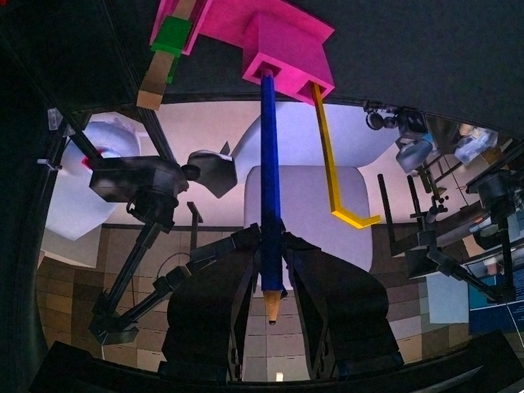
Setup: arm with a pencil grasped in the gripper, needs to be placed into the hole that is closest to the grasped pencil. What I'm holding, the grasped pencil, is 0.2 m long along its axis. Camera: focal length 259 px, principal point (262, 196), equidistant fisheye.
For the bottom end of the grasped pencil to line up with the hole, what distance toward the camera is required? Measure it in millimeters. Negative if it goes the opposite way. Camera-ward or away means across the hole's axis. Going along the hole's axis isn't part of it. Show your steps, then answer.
Leading end at (267, 72), hole at (266, 72)
Gap along the axis ≈ 1.2 mm
Pushed straight in, it lands at (267, 72)
Its miss has a component of 0.1 px toward the camera
Scale that way ≈ 0.83 px/mm
Offset = 0.1 / 0.83 = 0.1 mm
=> -0.1
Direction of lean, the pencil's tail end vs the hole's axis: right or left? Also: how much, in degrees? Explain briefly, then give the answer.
Leading end at (267, 72)
50 mm back along its center line: (268, 108)
If it were straight, that would be at (268, 113)
The difference has a component of 0.6 px left
At about 1.3 px/mm, that's 0.6 / 1.3 = 0.5 mm
Its tail end leans asin(0.5 / 50) = 1° that way, so its leading end points right
=> left, 1°
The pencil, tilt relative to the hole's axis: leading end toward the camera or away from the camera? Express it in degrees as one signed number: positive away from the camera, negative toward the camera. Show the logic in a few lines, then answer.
Leading end at (267, 72)
50 mm back along its center line: (268, 108)
If it were straight, that would be at (268, 113)
The difference has a component of 4.1 px toward the camera
At about 0.86 px/mm, that's 4.1 / 0.86 = 4.8 mm
Its tail end leans asin(4.8 / 50) = 6° that way, so its leading end points away from the camera
=> 6
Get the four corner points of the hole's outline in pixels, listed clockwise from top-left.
(262, 60), (281, 68), (270, 82), (251, 75)
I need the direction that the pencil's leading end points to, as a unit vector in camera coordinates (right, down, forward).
[0.00, -0.88, 0.48]
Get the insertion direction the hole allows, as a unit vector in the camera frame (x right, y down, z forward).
[-0.02, -0.92, 0.40]
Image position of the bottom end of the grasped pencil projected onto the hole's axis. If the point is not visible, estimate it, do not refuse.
(266, 72)
